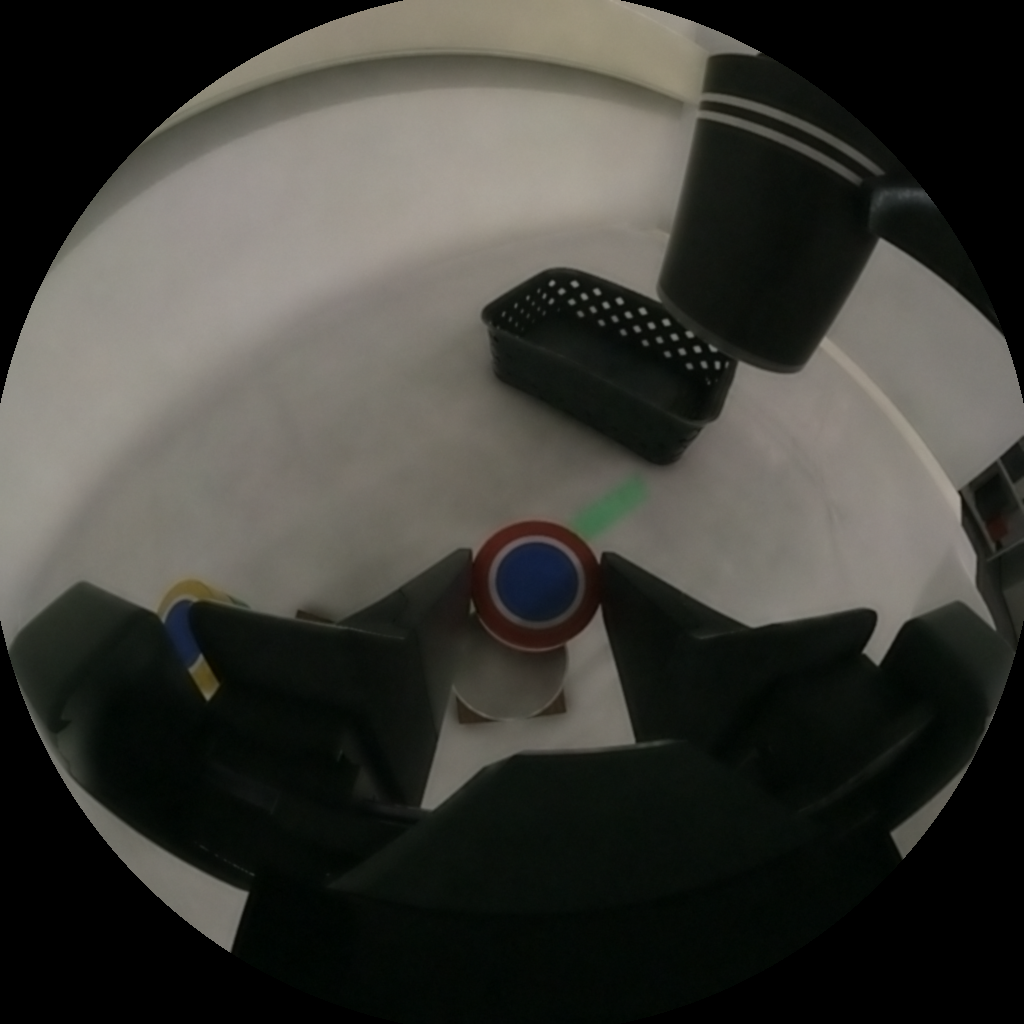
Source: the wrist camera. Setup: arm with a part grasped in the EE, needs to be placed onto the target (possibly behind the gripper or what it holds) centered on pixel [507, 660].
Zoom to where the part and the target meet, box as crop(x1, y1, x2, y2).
crop(370, 420, 750, 800)
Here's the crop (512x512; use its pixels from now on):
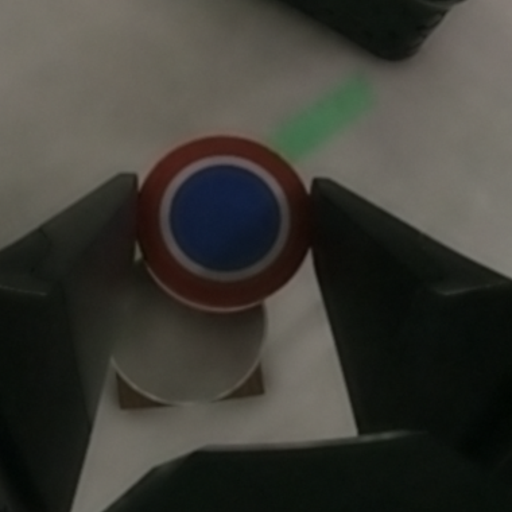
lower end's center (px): (220, 230)
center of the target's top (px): (185, 324)
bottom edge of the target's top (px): (185, 406)
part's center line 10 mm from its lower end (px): (224, 219)
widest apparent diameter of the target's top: 168 px
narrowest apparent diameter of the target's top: 160 px
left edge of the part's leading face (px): (138, 229)
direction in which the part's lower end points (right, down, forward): [-0.02, 0.44, 0.90]

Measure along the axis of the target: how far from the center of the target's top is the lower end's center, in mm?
Can't tell exactly when looking along the axis: about 0 to 10 mm. A side view would help.
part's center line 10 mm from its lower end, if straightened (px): (224, 219)
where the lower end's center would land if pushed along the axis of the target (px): (220, 232)

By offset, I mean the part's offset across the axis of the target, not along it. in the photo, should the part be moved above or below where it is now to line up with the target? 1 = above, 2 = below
2

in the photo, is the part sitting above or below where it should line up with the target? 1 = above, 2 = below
1
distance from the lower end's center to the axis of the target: 24.6 mm
